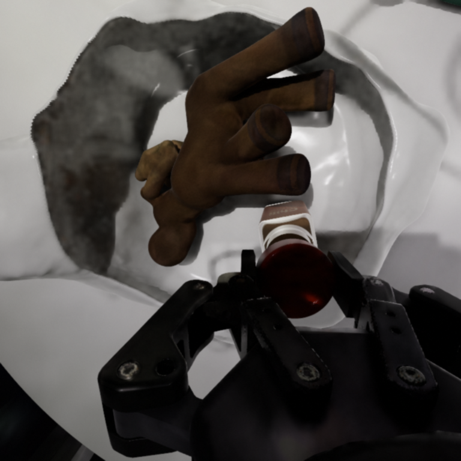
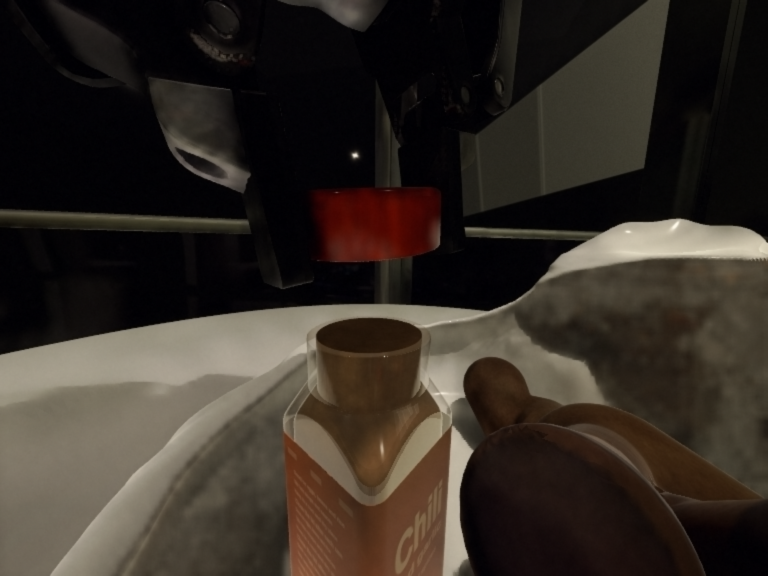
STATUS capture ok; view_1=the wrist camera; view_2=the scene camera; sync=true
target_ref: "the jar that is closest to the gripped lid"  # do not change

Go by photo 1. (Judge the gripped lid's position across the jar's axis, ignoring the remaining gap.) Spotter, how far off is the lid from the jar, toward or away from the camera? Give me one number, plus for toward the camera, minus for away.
-2.0 mm
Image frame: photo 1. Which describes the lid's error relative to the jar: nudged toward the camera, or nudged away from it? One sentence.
It's nudged away from the camera.
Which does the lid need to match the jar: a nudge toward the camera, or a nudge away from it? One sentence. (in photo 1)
It needs a nudge toward the camera.
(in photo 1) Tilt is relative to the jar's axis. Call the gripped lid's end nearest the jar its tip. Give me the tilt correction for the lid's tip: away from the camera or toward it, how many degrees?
Toward the camera, 6°
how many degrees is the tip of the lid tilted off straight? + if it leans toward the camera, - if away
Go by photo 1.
-6°
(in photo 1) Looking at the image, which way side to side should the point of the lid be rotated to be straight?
Right
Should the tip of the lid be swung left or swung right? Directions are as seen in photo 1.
It should be swung right.
